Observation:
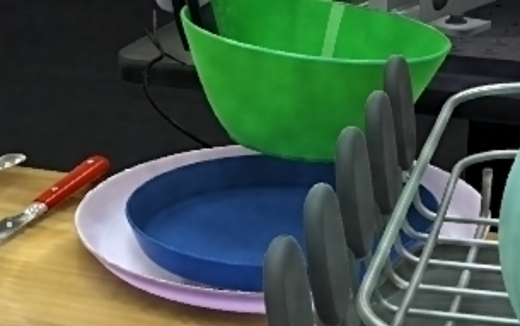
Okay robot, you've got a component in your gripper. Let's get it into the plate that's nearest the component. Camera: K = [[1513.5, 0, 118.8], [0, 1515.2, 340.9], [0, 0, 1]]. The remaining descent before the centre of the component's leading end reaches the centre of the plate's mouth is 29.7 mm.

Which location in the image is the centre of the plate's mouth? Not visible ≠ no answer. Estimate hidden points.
(281, 205)
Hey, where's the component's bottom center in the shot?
(298, 139)
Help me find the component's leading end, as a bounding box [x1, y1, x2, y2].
[226, 118, 369, 162]
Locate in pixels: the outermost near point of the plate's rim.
(279, 265)
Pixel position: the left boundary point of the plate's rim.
(129, 205)
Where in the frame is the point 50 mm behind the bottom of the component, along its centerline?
(310, 58)
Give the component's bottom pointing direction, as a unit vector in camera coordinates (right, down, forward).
[-0.09, 0.91, 0.41]
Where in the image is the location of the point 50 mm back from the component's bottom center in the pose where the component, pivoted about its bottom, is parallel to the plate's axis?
(299, 58)
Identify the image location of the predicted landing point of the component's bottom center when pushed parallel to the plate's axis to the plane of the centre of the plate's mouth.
(297, 186)
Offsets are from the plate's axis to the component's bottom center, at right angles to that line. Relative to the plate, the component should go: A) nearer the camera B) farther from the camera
A
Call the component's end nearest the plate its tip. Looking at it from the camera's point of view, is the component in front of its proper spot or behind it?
behind
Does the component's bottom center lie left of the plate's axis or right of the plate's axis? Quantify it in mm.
Right, 9.6 mm
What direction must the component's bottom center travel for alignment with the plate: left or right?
Left
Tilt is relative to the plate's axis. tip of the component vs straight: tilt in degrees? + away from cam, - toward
-2°
